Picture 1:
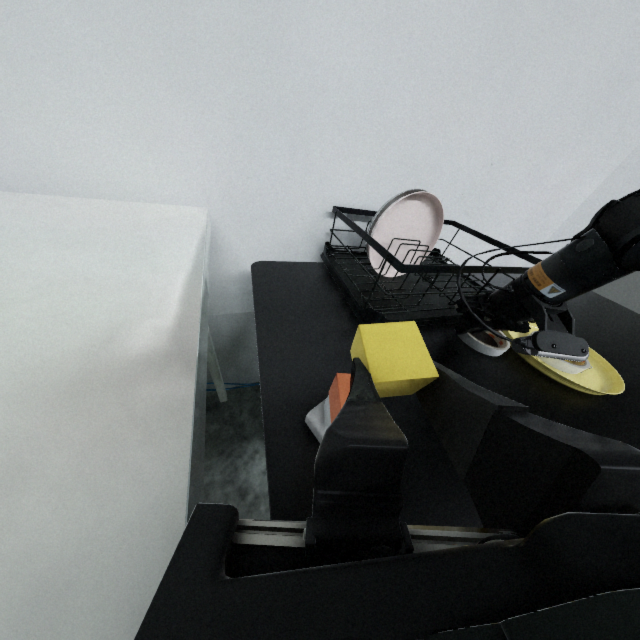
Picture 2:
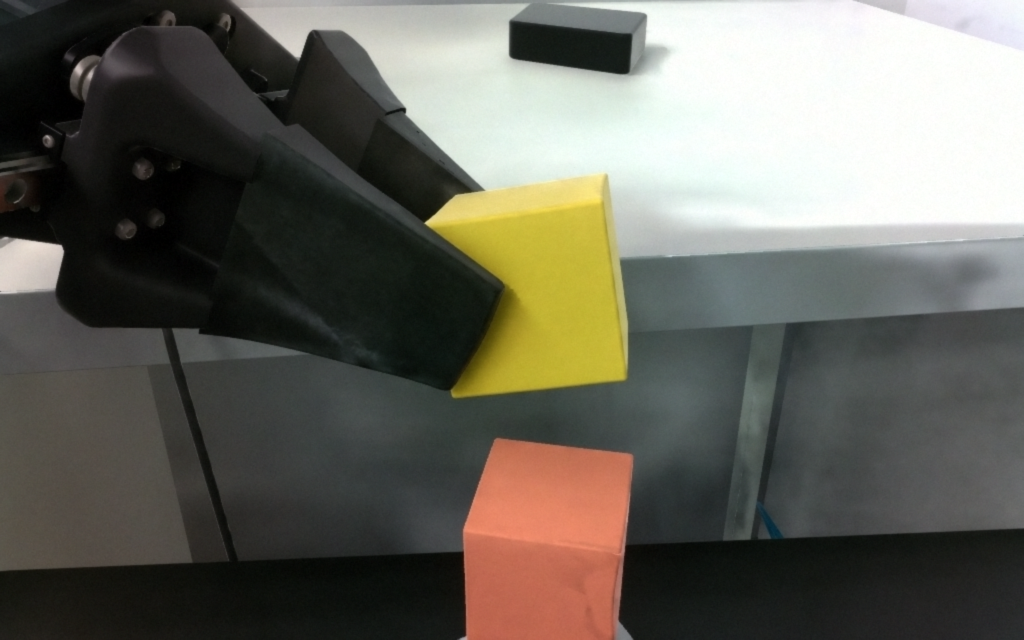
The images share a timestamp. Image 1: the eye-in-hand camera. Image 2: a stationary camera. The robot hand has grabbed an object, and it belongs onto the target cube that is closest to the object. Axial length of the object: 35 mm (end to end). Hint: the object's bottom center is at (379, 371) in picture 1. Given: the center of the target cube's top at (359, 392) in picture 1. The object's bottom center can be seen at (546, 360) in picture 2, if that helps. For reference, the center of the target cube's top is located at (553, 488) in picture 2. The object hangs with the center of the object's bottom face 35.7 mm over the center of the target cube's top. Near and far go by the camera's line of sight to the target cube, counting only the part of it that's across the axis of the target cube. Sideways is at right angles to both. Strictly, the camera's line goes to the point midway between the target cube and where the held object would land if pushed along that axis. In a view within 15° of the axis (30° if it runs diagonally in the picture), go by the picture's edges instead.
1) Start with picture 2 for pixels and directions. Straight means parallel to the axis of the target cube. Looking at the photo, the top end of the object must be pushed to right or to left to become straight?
right

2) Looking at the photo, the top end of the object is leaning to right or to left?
left

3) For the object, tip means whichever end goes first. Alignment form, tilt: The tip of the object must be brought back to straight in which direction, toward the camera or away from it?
The tip must be brought back 12° away from the camera.

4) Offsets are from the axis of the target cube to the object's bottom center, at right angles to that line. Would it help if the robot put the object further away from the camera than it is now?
Yes

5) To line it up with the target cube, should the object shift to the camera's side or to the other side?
the other side

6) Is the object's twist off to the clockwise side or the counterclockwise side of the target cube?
counterclockwise

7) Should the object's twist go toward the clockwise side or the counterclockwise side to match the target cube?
clockwise

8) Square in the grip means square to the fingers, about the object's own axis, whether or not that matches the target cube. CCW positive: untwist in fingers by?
-7°

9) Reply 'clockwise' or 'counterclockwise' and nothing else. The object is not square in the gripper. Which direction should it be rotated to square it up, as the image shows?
clockwise
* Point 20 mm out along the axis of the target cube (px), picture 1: (367, 380)
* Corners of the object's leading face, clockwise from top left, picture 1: (349, 350), (395, 346), (412, 394), (359, 399)
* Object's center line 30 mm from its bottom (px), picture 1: (392, 352)
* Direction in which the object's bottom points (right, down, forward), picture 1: [0.00, 0.57, 0.82]
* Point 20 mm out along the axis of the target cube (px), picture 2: (555, 417)
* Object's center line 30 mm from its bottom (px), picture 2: (524, 220)
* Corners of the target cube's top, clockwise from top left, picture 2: (493, 436), (634, 452), (624, 552), (461, 530)
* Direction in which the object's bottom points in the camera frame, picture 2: [0.16, 0.95, 0.28]
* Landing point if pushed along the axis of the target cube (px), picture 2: (542, 493)
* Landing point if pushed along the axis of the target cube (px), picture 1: (362, 395)

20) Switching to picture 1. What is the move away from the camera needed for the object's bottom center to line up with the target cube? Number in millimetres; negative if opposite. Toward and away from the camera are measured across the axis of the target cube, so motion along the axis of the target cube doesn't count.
0.2
